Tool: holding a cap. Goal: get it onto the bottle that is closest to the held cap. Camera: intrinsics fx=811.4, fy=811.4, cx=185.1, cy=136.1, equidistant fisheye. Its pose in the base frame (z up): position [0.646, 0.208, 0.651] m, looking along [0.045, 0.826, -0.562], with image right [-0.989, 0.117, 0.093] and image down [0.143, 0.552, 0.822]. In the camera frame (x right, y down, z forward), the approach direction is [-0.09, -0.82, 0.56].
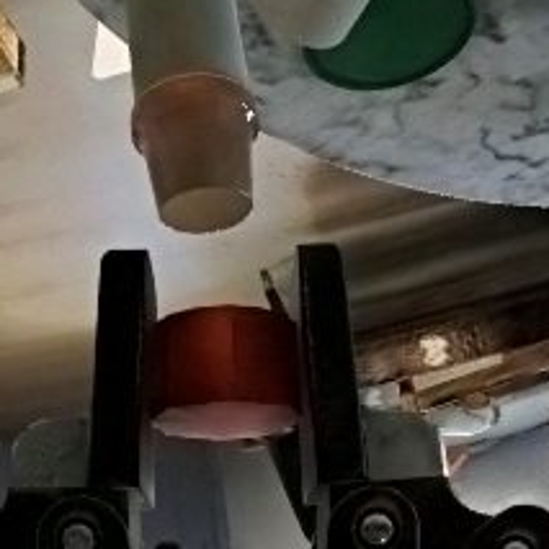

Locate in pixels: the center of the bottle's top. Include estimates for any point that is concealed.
[206, 212]
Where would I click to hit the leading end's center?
[223, 334]
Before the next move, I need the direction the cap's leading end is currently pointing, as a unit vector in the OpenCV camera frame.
[0.00, -0.82, 0.58]
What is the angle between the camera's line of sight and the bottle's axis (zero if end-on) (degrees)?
61.2 deg
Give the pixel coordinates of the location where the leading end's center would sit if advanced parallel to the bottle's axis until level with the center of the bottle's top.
[204, 182]
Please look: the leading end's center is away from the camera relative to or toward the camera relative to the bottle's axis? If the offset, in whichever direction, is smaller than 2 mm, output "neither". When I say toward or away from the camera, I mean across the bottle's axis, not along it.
Toward
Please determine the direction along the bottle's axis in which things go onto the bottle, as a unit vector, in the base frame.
[0.00, 0.00, -1.00]
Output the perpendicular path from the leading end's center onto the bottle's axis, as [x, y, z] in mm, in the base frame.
[0.8, 10.9, 0.0]
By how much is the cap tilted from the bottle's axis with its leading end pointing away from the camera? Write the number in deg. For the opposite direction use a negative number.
+1.1
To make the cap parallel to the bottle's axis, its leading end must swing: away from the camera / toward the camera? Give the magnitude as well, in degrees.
Toward, 1.1 deg
